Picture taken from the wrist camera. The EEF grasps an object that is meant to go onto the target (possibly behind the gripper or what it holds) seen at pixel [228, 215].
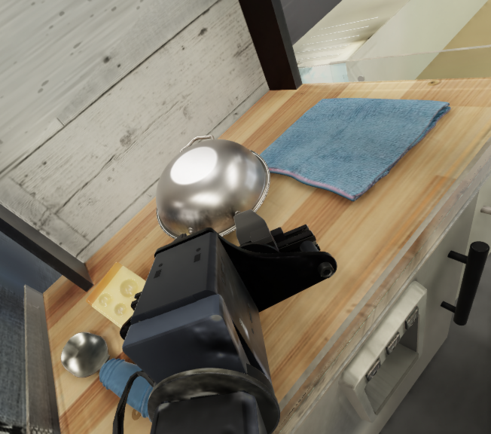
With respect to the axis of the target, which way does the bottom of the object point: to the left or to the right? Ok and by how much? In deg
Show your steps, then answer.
Bottom at [212, 189]
20 mm back along its center line: [201, 172]
If it were straight, that would be at [200, 171]
The difference has a component of 0.6 px to the right
At about 1.34 px/mm, that's 0.6 / 1.34 = 0.4 mm
Its top leans asin(0.4 / 20) = 1° that way, so its bottom points to the left
Answer: Left, 1 deg
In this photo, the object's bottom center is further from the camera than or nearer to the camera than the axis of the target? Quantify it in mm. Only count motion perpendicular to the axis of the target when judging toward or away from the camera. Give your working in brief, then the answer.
Bottom at [212, 189], target at [228, 215]
Gap along the axis ≈ 34.1 mm
Pushed straight on, it lands at [229, 216]
Its miss has a component of 1.7 px nearer to the camera
Scale that way ≈ 0.75 px/mm
Offset = 1.7 / 0.75 = 2.3 mm
Answer: Nearer, 2.3 mm
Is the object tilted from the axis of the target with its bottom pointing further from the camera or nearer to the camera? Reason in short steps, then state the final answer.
If it were straight, the object would be seen about 56° from end-on
It's seen about 49° from end-on
Its top leans 56 - 49 = 7° nearer to the camera, so its bottom points further from the camera
Answer: Further
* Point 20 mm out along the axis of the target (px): [218, 200]
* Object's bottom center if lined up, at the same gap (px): [210, 188]
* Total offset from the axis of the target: 2.3 mm
